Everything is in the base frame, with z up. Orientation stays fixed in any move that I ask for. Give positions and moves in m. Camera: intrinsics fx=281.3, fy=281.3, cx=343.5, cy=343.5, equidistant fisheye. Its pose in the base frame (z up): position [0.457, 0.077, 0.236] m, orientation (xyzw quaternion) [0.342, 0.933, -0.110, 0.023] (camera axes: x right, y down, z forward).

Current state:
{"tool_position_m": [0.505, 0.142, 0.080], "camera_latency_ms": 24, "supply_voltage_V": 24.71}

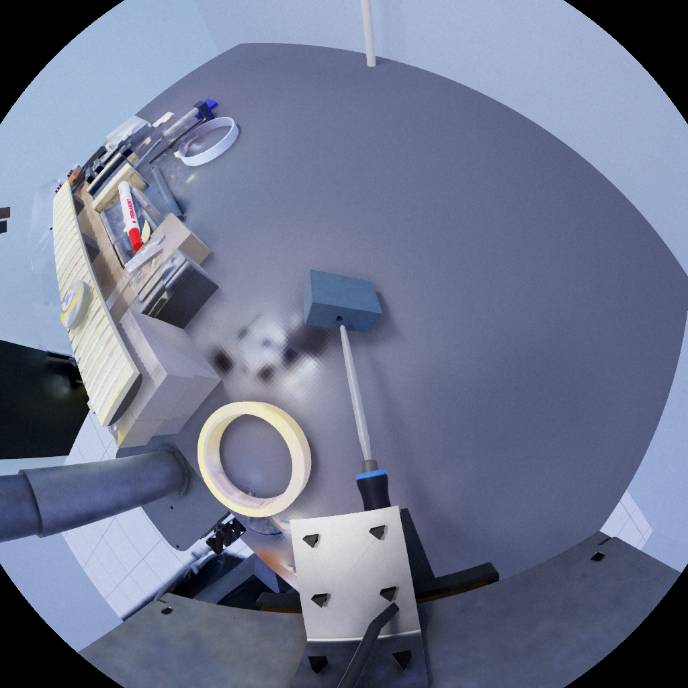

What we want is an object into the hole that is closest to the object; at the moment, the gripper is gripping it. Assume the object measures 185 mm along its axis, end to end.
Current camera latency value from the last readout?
24 ms

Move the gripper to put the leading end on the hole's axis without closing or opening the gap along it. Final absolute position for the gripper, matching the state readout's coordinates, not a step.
[0.506, 0.142, 0.080]

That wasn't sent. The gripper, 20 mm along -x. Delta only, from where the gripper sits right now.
[-0.020, 0.000, 0.000]
